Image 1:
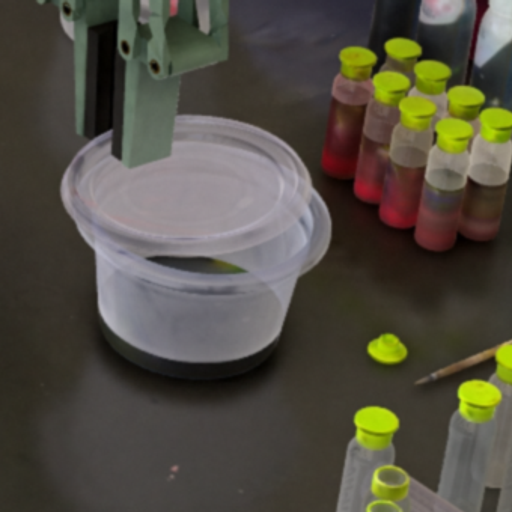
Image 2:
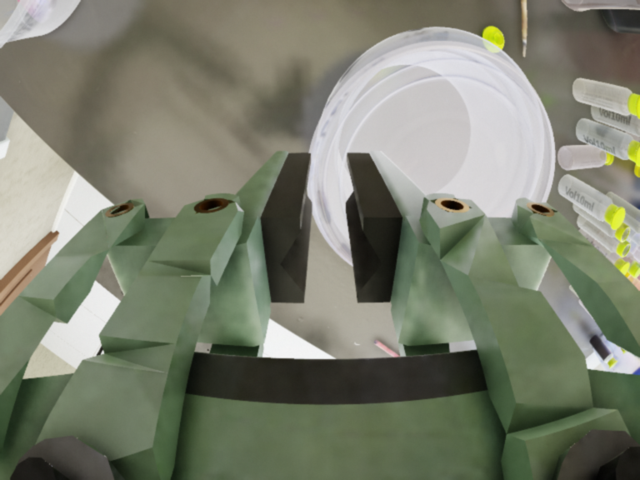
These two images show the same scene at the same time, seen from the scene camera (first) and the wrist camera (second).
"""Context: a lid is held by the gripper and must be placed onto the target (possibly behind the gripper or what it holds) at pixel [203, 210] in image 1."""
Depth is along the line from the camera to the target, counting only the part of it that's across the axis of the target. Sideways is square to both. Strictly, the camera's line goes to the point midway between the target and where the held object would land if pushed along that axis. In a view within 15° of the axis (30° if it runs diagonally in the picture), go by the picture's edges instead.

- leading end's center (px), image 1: (186, 189)
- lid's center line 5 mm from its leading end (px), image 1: (186, 179)
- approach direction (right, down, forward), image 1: [-0.14, 0.80, 0.58]
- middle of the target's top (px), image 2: (449, 161)
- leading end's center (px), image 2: (444, 181)
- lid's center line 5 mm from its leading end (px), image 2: (449, 187)
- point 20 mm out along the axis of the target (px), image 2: (475, 178)
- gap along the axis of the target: 8.4 mm
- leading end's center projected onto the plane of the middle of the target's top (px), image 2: (435, 174)
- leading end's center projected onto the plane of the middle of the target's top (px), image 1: (184, 206)

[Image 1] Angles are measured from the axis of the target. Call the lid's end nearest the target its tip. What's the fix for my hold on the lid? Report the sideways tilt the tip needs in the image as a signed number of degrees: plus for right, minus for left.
-7°

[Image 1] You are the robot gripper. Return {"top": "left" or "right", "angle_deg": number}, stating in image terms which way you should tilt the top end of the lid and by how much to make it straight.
{"top": "right", "angle_deg": 7}

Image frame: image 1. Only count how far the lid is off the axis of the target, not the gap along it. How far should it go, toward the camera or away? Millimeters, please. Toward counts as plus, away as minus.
+0.8 mm

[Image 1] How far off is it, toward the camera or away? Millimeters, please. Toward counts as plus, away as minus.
-0.8 mm

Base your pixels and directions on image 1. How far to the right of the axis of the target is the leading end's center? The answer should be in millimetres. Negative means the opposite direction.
-7.8

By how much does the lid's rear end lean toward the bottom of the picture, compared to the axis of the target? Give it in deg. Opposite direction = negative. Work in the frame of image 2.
6

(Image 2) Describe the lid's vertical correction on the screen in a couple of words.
Move it up

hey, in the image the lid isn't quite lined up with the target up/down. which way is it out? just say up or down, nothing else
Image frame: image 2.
down
